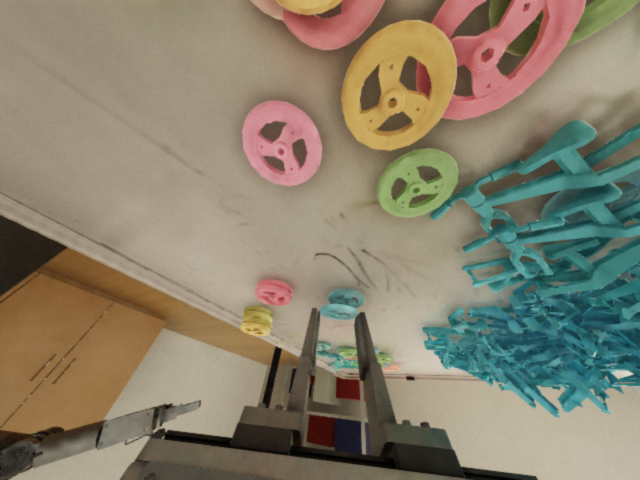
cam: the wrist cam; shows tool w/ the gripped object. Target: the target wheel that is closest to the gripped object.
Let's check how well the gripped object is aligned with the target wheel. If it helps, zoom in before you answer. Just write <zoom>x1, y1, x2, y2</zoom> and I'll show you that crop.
<zoom>300, 250, 400, 350</zoom>
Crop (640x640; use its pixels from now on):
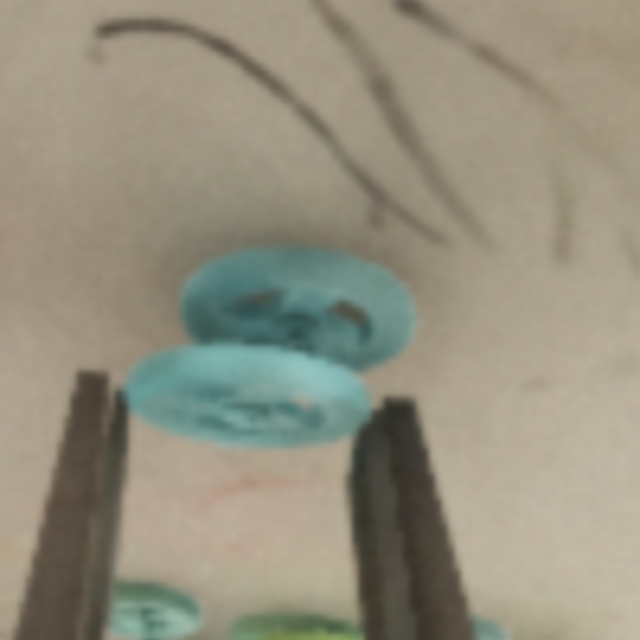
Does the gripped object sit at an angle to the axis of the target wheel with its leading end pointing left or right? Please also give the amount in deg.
0 deg
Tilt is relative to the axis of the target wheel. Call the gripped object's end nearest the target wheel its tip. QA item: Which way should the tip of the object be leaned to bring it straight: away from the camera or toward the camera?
The tip should be leaned 6° away from the camera.
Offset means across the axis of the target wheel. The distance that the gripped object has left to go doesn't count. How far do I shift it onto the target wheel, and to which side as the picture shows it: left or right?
6.1 mm to the right
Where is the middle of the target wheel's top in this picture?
(295, 334)
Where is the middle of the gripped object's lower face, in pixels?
(246, 379)
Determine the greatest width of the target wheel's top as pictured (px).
233 px
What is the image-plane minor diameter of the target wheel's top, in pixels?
105 px
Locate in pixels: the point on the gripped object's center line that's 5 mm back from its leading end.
(245, 420)
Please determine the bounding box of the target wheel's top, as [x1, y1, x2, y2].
[180, 276, 413, 383]
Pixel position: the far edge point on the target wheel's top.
(292, 383)
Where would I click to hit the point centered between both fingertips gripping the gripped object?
(240, 434)
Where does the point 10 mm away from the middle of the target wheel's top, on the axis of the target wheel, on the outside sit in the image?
(295, 411)
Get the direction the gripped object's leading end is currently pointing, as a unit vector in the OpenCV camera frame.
[0.09, -0.79, 0.61]
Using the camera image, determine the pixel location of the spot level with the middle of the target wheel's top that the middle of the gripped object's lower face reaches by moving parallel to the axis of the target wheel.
(248, 331)
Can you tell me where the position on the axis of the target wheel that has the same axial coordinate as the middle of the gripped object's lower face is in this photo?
(295, 381)
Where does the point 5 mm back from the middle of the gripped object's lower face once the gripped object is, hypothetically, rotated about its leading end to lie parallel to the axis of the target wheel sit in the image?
(245, 418)
